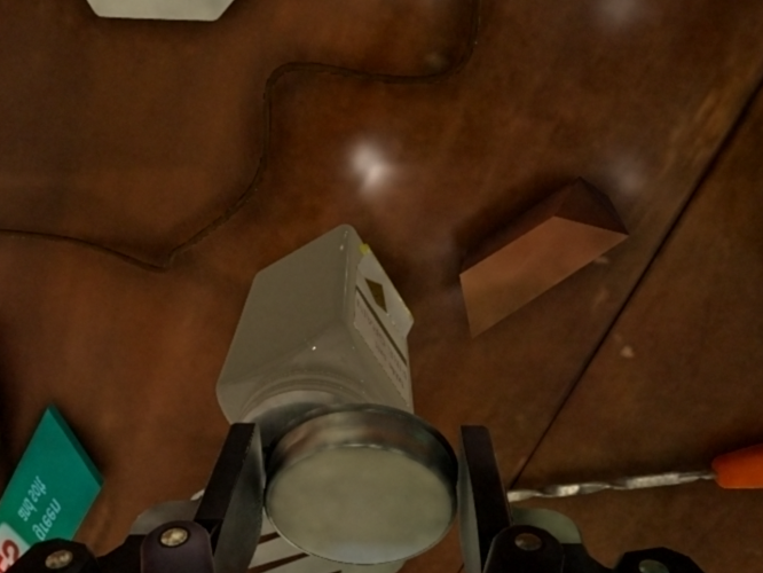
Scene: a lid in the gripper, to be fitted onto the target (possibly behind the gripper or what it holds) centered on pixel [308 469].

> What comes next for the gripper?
Tilt the lid's rear end 10 degrees toward the viewer, pivoting on its leading end. Move the lid 12.5 mm to the left and 6.2 mm away from the viewer. Then slide it straight on.
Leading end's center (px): [360, 471]
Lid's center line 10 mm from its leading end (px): [359, 505]
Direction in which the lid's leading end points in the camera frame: [0.06, -0.63, 0.78]
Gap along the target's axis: 6.8 mm
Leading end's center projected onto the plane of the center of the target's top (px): [361, 453]
